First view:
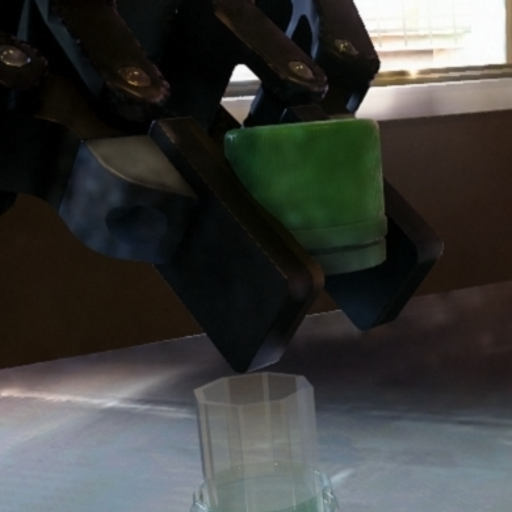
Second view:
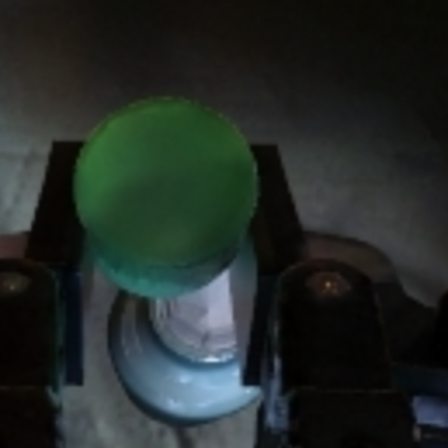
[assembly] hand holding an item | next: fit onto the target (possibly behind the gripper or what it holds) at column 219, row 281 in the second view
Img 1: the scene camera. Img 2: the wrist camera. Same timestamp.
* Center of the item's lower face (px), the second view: [163, 223]
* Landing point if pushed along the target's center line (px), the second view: [161, 252]
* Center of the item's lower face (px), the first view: [311, 264]
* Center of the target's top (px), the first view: [252, 388]

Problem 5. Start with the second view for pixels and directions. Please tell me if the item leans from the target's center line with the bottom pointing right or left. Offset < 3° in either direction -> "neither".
neither

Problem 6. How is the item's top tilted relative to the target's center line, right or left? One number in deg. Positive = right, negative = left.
0.3

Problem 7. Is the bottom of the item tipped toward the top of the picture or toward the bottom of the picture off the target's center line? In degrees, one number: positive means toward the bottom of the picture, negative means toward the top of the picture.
-0.2
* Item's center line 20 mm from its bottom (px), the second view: [166, 184]

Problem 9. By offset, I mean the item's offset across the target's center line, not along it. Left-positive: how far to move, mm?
-10.3 mm
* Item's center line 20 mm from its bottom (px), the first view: [301, 141]
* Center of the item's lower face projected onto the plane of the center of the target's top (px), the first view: [320, 377]

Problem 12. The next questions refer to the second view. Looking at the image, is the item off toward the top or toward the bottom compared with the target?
It's off toward the top of the image.
